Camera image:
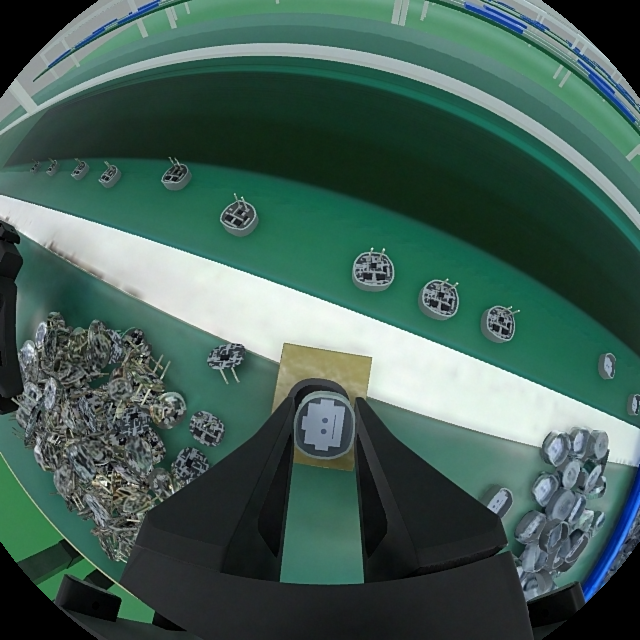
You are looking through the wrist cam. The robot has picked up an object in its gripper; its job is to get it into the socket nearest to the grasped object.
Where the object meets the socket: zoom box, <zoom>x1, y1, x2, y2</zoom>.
<zoom>260, 370, 390, 500</zoom>
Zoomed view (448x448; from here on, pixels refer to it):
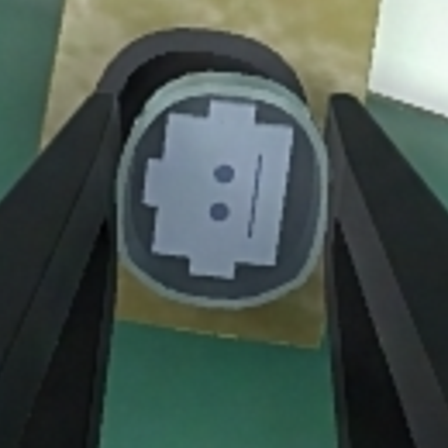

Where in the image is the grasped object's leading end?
[222, 179]

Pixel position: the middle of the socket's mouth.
[196, 154]

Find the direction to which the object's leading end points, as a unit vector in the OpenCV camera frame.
[0.02, 0.10, 0.99]

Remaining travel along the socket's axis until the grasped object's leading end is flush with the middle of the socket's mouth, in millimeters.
Unclear when looking along the axis: roughly 12 to 28 mm. A side view would help.

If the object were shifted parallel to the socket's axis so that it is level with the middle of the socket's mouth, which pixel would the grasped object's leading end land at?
[220, 154]

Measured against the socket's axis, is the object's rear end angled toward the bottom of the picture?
Yes

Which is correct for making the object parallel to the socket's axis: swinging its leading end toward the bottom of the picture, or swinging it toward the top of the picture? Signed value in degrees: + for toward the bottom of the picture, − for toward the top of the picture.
7

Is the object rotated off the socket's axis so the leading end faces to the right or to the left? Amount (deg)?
1° right

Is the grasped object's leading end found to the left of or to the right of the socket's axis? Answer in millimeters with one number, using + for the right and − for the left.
3.8

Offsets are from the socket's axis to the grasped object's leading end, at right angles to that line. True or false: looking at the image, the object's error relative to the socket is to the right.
True

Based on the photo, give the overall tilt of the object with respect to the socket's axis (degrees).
7

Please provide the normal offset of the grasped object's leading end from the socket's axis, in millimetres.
3.8
